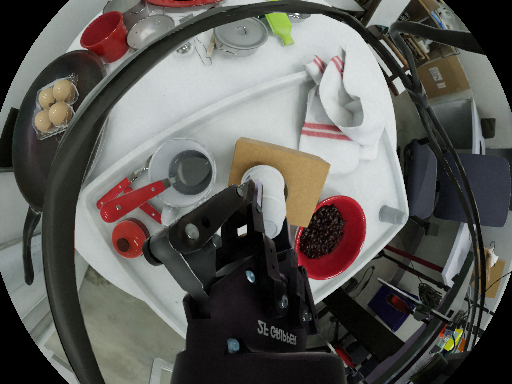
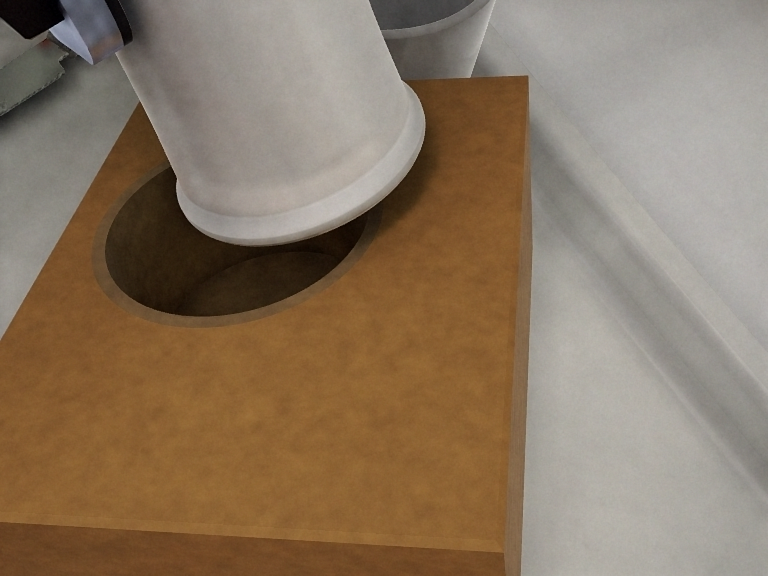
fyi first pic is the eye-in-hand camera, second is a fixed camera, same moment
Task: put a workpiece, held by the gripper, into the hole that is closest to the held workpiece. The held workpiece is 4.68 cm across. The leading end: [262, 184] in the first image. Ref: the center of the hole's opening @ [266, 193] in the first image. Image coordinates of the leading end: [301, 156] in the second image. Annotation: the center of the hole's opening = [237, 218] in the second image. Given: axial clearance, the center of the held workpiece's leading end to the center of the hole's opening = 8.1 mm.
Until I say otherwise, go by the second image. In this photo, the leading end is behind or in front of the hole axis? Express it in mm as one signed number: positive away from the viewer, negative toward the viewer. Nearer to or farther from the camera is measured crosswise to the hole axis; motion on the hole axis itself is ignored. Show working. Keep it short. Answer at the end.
The second image: leading end at [301, 156], hole at [237, 218]
The first image: leading end at [262, 184], hole at [266, 193]
Let g be the gap along the axis, d the offset away from the second image's camera, and s the offset to the right in the second image
s ≈ 14.4 mm
In the second image it looks 7.3 mm out along the axis: 0.79 g + 0.61 d - 0.03 s = 7.3
In the first image it looks -3.4 mm across the axis (right is positive): -1.0 d - 0.08 s = -3.4
Solving: g = 8.1 mm, d = 2.2 mm
Answer: 2.2

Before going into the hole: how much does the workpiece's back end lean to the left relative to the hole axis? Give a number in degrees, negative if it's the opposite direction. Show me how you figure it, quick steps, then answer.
Leading end at [301, 156]
30 mm back along its center line: [237, 10]
If it were straight, that would be at [264, 3]
The difference has a component of 28.1 px to the left
At about 6.33 px/mm, that's 28.1 / 6.33 = 4.4 mm
Its back end leans asin(4.4 / 30) = 8° that way, so its leading end points to the right
Answer: 8
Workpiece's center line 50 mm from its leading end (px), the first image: [263, 212]
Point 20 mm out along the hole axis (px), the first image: [267, 200]
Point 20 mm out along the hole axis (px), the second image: [207, 128]
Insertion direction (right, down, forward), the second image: [0.13, 0.71, 0.70]
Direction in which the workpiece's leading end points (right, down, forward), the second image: [0.28, 0.67, 0.69]
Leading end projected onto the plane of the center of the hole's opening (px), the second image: [310, 191]
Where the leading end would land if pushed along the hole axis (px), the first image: [262, 182]
